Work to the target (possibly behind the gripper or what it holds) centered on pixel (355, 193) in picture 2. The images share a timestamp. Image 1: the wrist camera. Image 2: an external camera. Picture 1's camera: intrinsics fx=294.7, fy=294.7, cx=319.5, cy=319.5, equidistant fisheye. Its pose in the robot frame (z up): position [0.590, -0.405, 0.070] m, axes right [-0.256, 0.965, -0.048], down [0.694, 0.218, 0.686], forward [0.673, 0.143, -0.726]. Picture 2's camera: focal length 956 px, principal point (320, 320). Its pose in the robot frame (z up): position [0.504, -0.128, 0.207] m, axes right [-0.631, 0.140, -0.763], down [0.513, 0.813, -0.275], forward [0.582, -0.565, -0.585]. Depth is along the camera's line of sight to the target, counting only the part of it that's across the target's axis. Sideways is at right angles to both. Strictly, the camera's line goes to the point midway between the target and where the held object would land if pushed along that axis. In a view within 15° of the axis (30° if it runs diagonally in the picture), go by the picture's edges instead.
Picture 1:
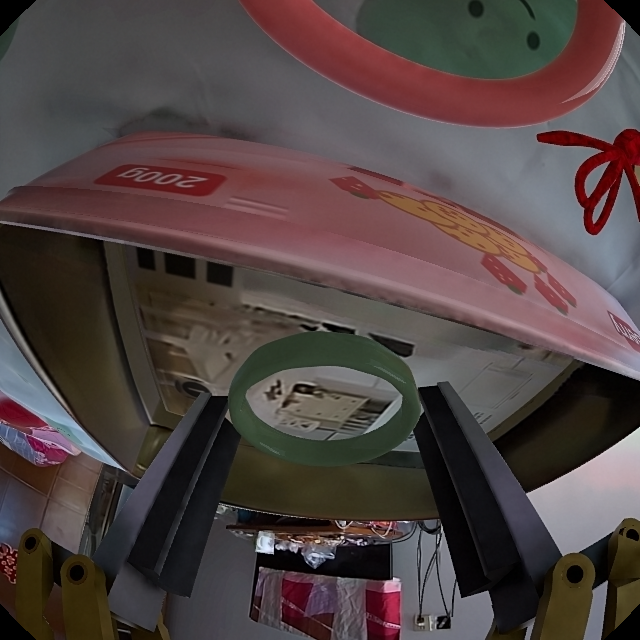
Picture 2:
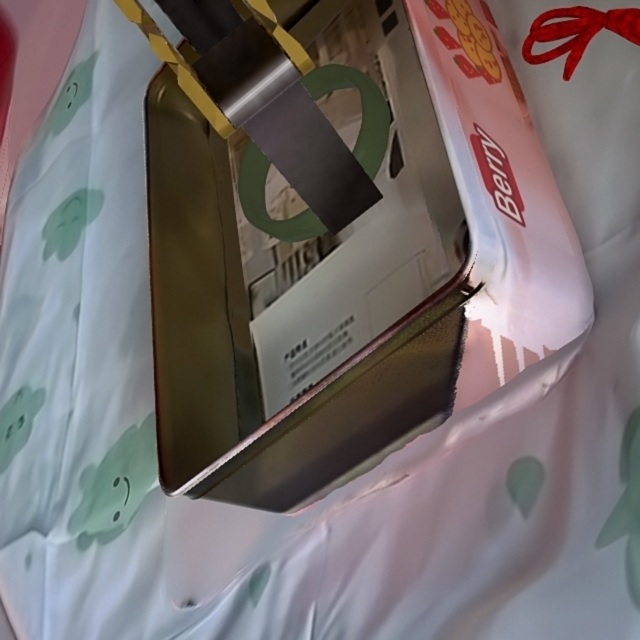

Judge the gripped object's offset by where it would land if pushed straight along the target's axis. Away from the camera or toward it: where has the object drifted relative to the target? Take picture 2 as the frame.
Away from it
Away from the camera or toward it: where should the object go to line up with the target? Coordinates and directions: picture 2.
Toward it
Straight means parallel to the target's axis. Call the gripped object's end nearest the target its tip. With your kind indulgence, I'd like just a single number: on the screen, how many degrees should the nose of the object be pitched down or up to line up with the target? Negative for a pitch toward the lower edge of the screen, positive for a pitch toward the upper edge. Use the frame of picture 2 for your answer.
+6°
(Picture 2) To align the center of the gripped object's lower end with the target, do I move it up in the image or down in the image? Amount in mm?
5.7 mm down
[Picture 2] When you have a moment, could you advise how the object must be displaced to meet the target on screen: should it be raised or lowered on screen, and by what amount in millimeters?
Lowered, 5.7 mm
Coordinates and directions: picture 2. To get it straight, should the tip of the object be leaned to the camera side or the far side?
Lean it 4° to the camera side.
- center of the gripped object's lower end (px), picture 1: (324, 399)
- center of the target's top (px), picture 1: (371, 381)
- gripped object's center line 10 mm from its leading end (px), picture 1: (323, 421)
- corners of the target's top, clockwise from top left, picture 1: (115, 145), (618, 311), (454, 455), (165, 411)
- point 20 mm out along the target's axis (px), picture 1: (374, 426)
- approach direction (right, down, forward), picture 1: [0.05, -0.69, 0.73]
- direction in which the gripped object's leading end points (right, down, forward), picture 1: [0.03, -0.59, 0.80]
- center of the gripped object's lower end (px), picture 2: (322, 160)
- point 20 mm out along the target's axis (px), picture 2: (314, 174)
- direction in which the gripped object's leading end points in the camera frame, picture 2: [0.68, 0.35, 0.64]
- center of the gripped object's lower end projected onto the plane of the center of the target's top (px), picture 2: (338, 168)
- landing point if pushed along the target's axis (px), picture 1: (325, 381)
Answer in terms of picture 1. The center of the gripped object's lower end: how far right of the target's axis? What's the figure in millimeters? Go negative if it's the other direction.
-18.3
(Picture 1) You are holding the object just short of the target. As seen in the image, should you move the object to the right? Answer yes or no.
Yes
